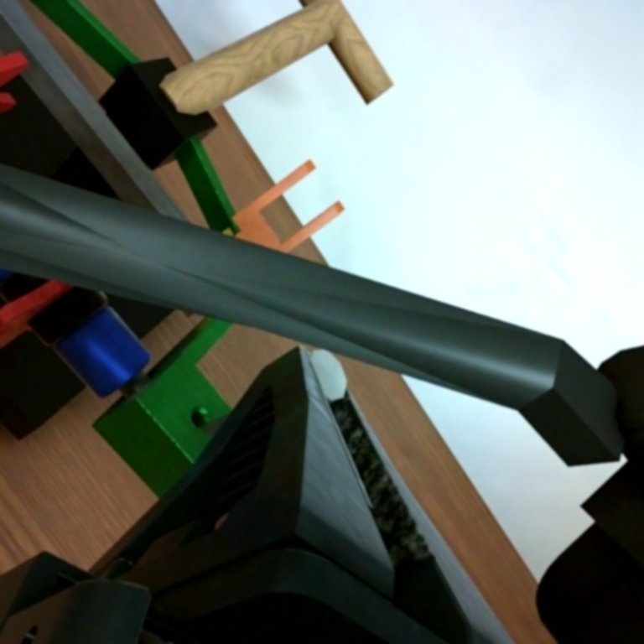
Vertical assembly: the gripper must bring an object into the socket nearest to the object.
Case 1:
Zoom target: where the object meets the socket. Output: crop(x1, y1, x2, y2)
crop(140, 390, 240, 490)
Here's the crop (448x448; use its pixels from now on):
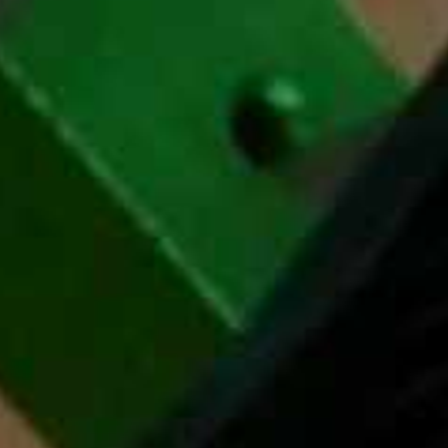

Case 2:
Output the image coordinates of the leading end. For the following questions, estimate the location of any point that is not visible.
(289, 190)

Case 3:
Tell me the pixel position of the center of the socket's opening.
(269, 125)

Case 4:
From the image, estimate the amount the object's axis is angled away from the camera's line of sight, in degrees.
41 degrees

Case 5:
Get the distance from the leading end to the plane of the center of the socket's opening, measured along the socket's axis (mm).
8 mm

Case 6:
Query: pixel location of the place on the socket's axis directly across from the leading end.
(337, 92)

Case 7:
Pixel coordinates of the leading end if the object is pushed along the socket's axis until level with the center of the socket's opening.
(219, 222)

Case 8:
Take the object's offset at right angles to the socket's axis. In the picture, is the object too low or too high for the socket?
It's too low in the picture.

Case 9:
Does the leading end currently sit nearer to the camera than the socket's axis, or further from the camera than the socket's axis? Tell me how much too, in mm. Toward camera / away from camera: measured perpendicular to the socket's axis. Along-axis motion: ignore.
Nearer, 8 mm
